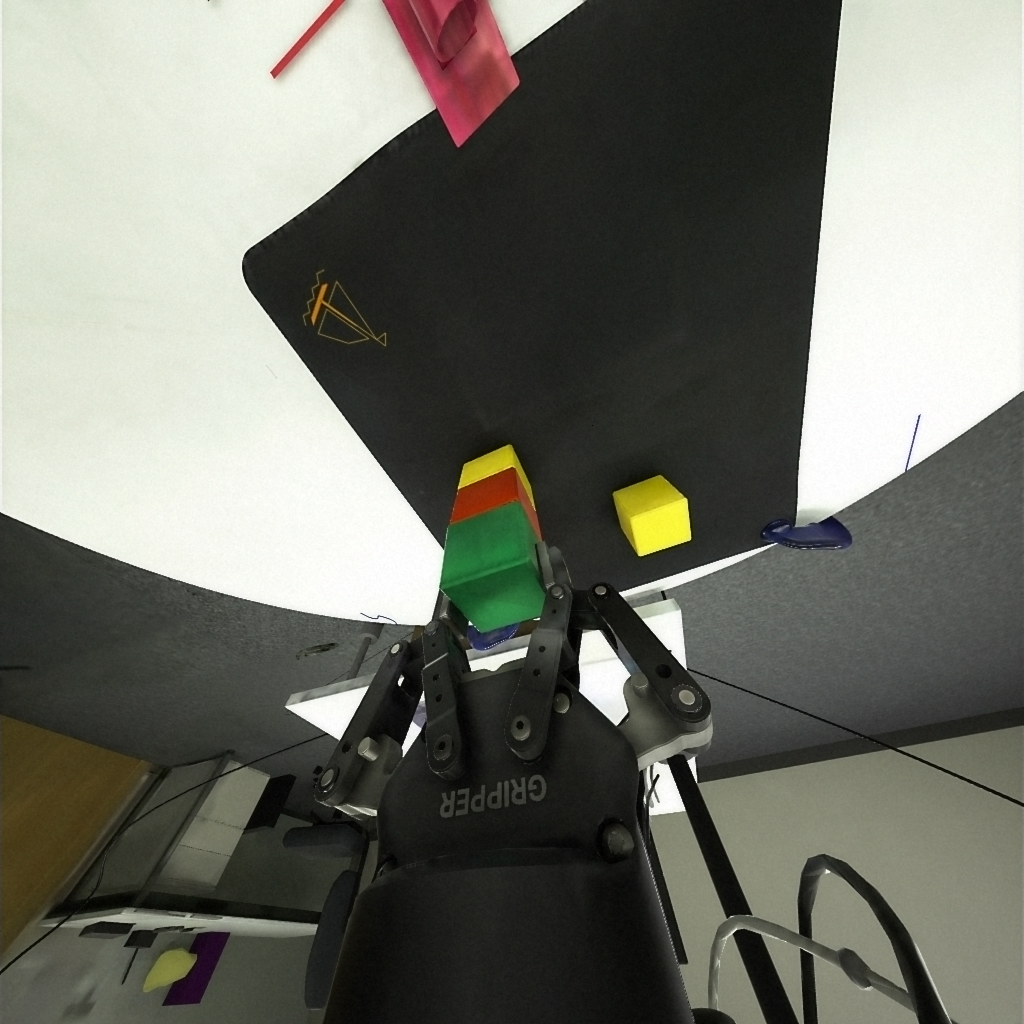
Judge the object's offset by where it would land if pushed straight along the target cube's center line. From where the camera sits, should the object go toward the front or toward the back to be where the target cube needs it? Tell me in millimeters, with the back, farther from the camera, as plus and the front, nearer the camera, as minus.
+3 mm
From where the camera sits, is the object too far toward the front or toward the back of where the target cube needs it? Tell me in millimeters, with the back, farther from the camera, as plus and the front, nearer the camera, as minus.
-3 mm
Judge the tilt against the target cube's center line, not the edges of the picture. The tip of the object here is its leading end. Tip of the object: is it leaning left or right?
Left.
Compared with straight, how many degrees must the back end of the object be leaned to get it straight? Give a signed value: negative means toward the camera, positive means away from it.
-6°
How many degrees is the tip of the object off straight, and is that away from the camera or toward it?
6°, toward the camera
